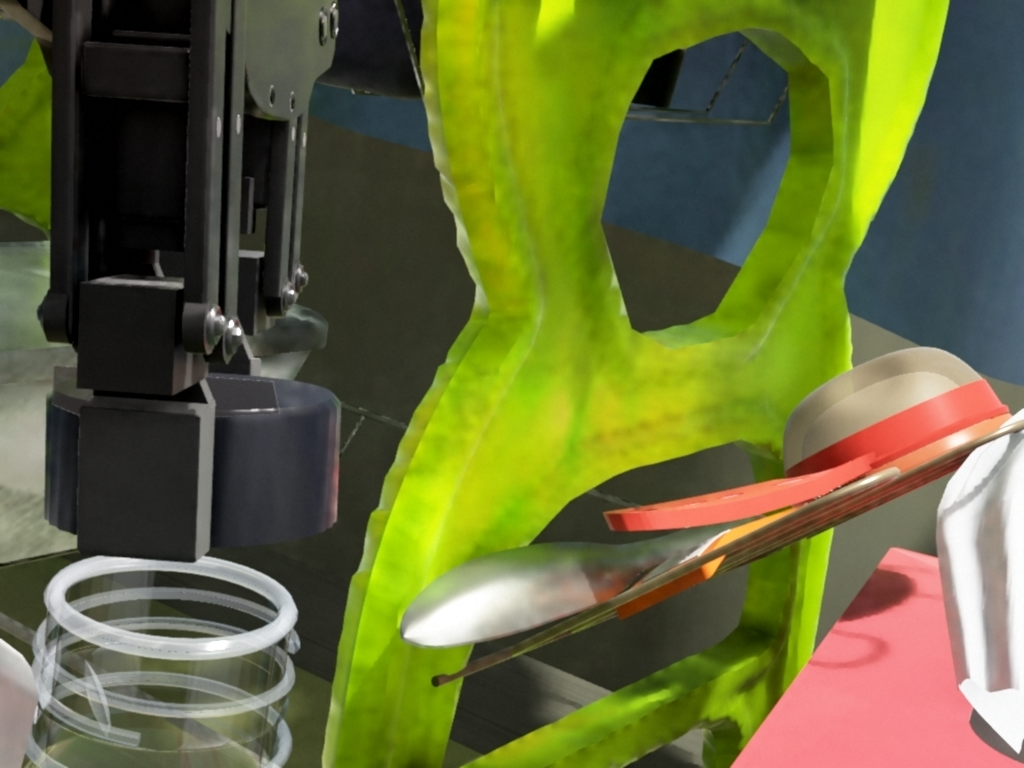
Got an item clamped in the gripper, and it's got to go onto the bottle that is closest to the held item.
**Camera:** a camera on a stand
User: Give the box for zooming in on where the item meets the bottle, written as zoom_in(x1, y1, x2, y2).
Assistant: zoom_in(0, 300, 440, 740)
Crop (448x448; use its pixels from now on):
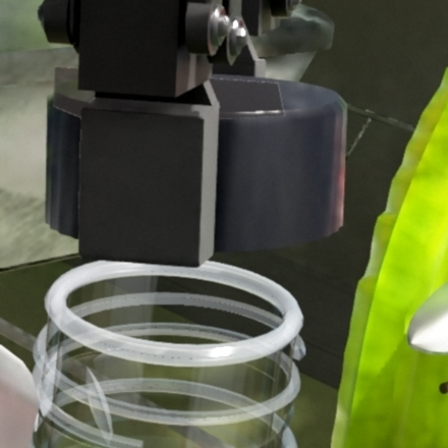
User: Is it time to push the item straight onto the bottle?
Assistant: Not yet. Tilt the item's rear end 5 deg right and 6 deg to the near side, pivoting on its lower end. Move the item 11.2 mm to the near side. Then push it straight on.
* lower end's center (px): (196, 218)
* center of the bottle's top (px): (177, 298)
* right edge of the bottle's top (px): (304, 309)
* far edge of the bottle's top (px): (182, 255)
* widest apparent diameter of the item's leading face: 297 px
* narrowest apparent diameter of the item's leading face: 62 px
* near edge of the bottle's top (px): (171, 347)
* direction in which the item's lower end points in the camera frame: [-0.05, 0.99, 0.13]
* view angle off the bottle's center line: 69 deg
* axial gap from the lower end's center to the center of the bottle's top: 7.5 mm
